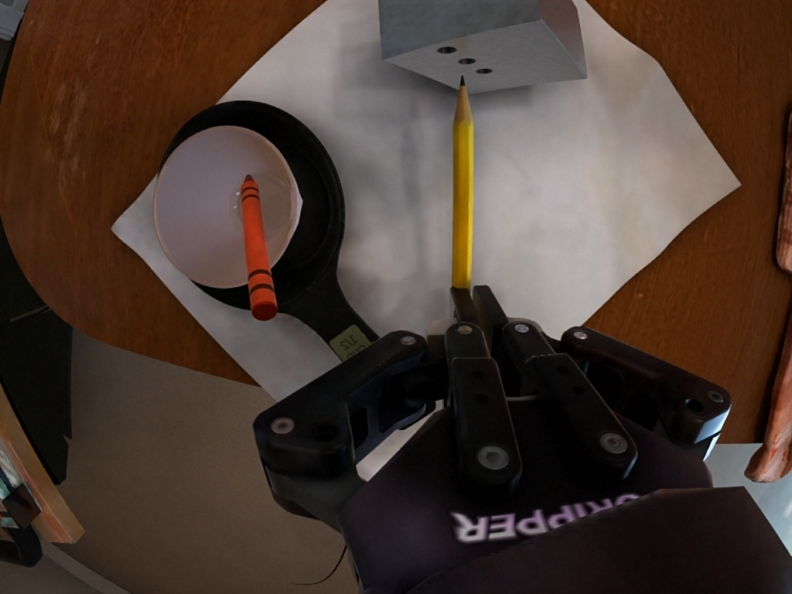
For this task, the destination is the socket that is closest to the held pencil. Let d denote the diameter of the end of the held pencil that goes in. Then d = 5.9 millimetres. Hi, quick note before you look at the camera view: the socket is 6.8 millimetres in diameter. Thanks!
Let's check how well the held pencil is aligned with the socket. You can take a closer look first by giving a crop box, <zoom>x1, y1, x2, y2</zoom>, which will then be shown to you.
<zoom>420, 50, 540, 170</zoom>
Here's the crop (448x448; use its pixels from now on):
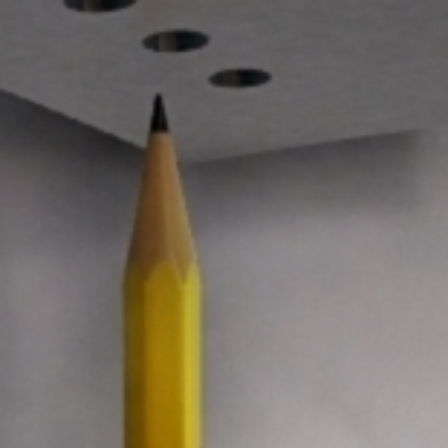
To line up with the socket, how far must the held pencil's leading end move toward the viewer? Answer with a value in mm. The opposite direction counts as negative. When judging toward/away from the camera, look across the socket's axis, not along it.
2.8
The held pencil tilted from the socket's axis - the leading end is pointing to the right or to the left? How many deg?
4° right
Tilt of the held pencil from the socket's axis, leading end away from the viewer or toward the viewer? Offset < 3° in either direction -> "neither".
Toward
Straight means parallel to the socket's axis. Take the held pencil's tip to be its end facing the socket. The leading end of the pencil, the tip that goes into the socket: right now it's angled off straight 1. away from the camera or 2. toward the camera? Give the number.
2
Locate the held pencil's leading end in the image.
(158, 93)
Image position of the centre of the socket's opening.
(175, 41)
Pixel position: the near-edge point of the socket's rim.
(175, 30)
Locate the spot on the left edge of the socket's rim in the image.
(141, 43)
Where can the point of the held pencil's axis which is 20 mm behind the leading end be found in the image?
(161, 283)
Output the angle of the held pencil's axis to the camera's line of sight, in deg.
79
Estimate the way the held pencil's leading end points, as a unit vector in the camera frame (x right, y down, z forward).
[-0.02, -0.94, -0.35]
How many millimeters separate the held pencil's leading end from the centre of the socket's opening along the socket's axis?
4.6 mm
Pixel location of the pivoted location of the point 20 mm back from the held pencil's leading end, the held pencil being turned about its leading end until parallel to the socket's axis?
(173, 280)
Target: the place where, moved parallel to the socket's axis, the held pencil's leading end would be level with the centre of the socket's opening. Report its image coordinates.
(154, 51)
